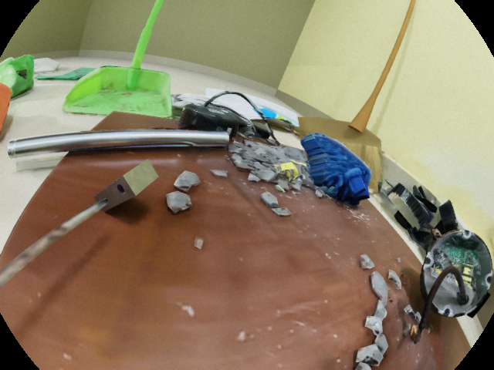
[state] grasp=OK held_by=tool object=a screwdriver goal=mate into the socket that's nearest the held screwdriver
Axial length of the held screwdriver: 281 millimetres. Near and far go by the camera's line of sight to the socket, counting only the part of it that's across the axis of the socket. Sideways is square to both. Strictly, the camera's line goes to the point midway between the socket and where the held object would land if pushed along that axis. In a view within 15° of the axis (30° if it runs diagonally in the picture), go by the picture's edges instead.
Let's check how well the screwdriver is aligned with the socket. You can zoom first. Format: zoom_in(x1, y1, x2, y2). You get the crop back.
zoom_in(40, 150, 140, 250)
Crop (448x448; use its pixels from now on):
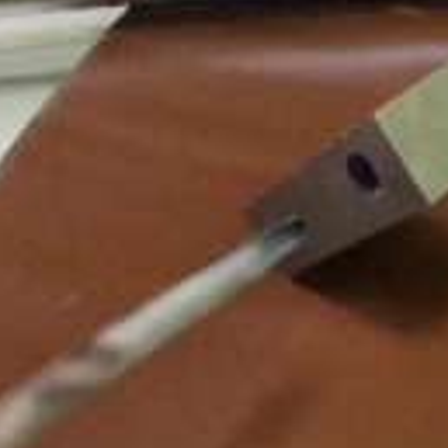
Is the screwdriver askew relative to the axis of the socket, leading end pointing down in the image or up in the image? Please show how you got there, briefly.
Leading end at (300, 226)
30 mm back along its center line: (148, 334)
If it were straight, that would be at (155, 352)
The difference has a component of 17.7 px up in the image
At about 8.01 px/mm, that's 17.7 / 8.01 = 2.2 mm
Its tail end leans asin(2.2 / 30) = 4° that way, so its leading end points down in the image
Answer: Down
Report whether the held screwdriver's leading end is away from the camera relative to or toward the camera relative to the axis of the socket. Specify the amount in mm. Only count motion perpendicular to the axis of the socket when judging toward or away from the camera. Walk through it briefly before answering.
Leading end at (300, 226), socket at (362, 174)
Gap along the axis ≈ 17.5 mm
Pushed straight in, it lands at (375, 167)
Its miss has a component of 14.7 px toward the camera
Scale that way ≈ 3.41 px/mm
Offset = 14.7 / 3.41 = 4.3 mm
Answer: 4.3 mm toward
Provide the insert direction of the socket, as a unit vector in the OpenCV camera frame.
[0.19, -0.47, 0.86]
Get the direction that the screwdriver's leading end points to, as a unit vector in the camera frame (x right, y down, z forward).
[0.18, -0.39, 0.90]
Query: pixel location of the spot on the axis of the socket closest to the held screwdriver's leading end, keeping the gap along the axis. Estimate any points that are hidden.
(289, 232)
